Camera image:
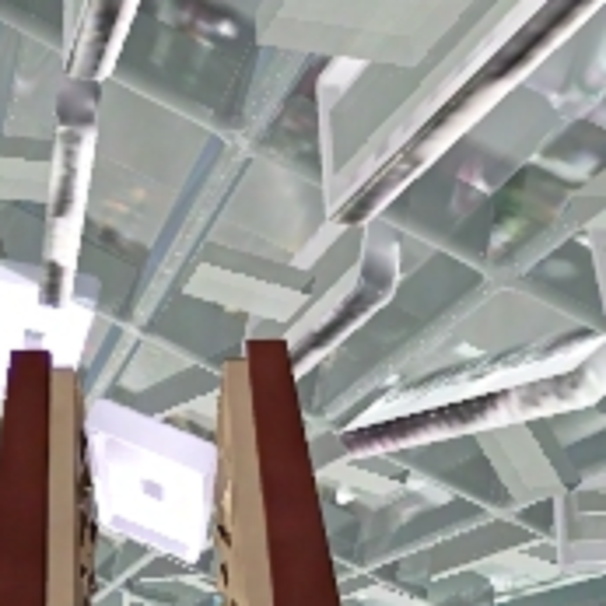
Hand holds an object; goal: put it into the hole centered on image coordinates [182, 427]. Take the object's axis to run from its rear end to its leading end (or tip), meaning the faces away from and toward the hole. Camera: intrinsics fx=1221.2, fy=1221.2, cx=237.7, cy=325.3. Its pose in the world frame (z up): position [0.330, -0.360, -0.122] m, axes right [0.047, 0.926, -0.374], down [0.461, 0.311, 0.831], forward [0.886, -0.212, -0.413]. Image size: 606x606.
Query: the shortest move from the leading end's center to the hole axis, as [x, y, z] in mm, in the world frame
[23.9, -5.7, 0.0]
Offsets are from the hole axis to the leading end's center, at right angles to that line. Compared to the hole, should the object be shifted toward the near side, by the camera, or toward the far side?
Toward the far side, 25 mm.
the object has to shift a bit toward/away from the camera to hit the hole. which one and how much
away, 25 mm
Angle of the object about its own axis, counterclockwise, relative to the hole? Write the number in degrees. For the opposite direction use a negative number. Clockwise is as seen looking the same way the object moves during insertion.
12
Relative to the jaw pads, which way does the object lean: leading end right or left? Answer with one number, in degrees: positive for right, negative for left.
26
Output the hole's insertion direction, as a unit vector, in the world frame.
[0.00, 0.00, -1.00]
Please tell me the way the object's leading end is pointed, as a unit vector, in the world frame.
[-0.03, 0.01, -1.00]
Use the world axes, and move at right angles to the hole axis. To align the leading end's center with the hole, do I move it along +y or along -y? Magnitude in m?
0.006 m -y
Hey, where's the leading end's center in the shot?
[158, 475]
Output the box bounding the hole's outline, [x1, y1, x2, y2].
[81, 336, 310, 497]
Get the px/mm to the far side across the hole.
2.6
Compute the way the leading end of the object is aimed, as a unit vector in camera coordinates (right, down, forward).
[0.38, -0.84, 0.38]
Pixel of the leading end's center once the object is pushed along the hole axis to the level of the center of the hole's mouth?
[212, 358]
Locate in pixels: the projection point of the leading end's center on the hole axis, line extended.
[136, 529]
